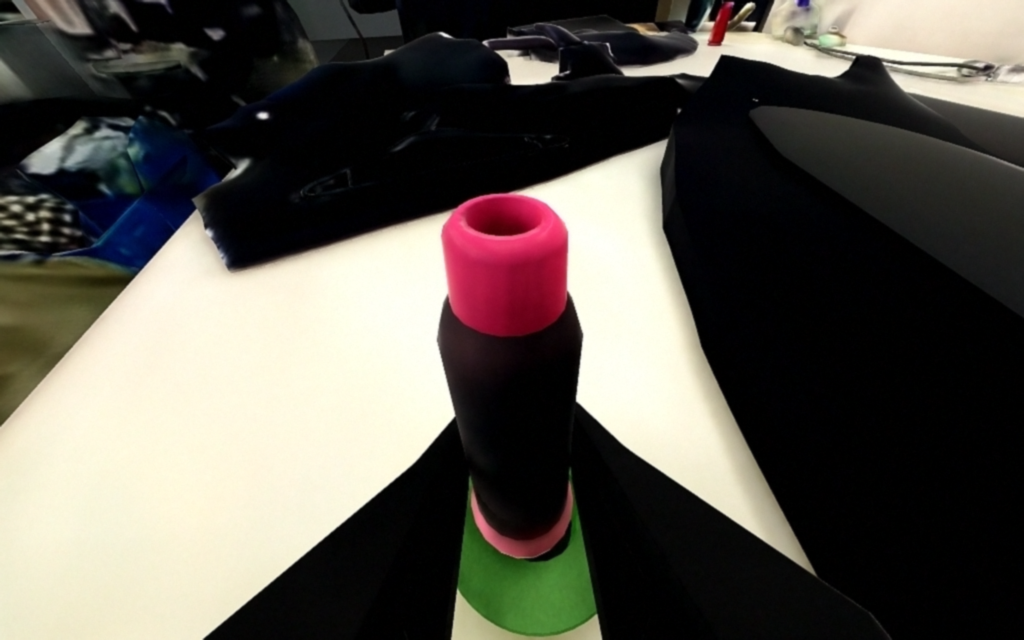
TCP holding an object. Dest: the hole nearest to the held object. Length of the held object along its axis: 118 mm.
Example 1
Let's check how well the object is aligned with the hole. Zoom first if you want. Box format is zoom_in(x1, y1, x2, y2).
zoom_in(120, 20, 740, 640)
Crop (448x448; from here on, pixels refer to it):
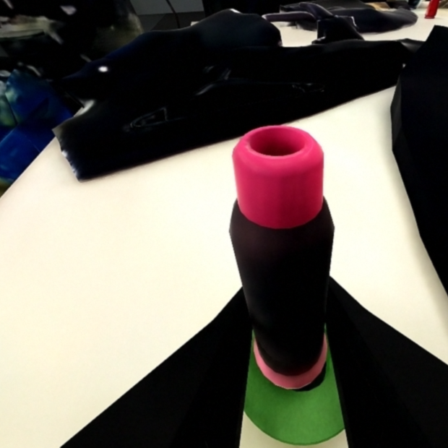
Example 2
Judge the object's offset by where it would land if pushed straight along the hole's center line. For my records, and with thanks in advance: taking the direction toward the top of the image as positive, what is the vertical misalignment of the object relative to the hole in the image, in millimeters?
-2 mm
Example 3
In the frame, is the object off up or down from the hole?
down
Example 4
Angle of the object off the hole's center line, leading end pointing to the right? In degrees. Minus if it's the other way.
0.2
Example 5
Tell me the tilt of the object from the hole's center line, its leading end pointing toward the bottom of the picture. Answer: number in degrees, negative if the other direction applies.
3.1
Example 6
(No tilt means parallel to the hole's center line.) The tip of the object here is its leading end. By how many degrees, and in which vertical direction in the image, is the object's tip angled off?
3.1° down
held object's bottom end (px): (290, 344)
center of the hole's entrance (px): (298, 348)
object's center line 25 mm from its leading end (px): (289, 327)
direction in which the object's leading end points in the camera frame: [0.03, 0.72, 0.70]
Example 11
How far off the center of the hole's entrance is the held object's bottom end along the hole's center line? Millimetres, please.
Unclear when looking along the axis: probably 3 to 21 mm. A side view would help.
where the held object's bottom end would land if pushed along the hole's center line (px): (290, 351)
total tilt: 3.1 deg
